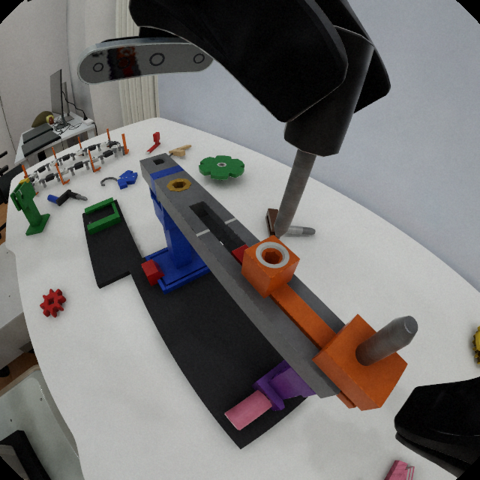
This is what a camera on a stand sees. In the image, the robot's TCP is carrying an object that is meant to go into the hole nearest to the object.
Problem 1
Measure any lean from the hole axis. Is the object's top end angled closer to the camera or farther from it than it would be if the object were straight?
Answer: It's angled closer to the camera.
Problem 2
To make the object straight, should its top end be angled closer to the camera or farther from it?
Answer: It should be angled farther from the camera.
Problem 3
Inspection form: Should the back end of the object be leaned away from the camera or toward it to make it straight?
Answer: The back end should be leaned 2° away from the camera.
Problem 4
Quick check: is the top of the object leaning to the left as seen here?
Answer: No.
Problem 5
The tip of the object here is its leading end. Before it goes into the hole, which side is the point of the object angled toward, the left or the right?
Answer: It's angled toward the left.
